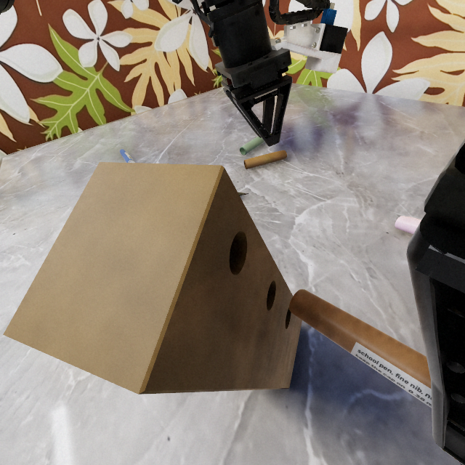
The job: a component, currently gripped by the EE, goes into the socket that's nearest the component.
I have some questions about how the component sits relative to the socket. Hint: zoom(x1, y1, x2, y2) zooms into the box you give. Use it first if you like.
zoom(260, 250, 430, 420)
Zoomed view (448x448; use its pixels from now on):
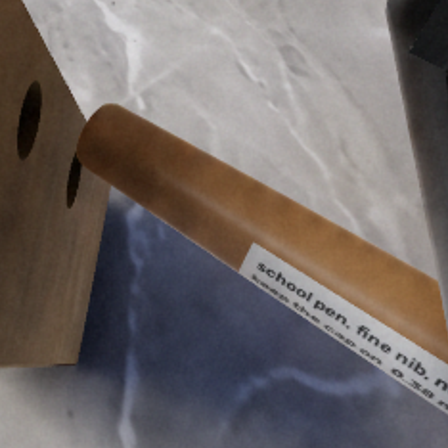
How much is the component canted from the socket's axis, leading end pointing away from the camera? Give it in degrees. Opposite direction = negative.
7
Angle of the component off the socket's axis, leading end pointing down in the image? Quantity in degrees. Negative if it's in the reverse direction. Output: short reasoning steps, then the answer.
Leading end at (89, 128)
30 mm back along its center line: (307, 262)
If it were straight, that would be at (332, 179)
The difference has a component of 85.9 px down in the image
At about 8.57 px/mm, that's 85.9 / 8.57 = 10.0 mm
Its tail end leans asin(10.0 / 30) = 19° that way, so its leading end points up in the image
Answer: -19
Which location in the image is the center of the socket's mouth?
(29, 120)
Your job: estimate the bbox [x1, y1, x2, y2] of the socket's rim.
[17, 80, 41, 160]
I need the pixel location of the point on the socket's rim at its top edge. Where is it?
(37, 80)
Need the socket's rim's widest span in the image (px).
81 px
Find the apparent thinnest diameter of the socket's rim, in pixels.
20 px
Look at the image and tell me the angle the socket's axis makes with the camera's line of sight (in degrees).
76 degrees
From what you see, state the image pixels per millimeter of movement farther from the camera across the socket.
1.7
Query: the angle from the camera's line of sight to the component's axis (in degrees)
74 degrees
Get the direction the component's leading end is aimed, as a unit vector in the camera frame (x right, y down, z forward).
[-0.74, -0.40, 0.54]
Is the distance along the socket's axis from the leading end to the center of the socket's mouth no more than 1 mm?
no
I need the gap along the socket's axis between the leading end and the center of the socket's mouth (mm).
8.7 mm
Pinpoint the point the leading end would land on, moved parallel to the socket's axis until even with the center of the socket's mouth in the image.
(29, 115)
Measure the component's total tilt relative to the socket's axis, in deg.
21 degrees
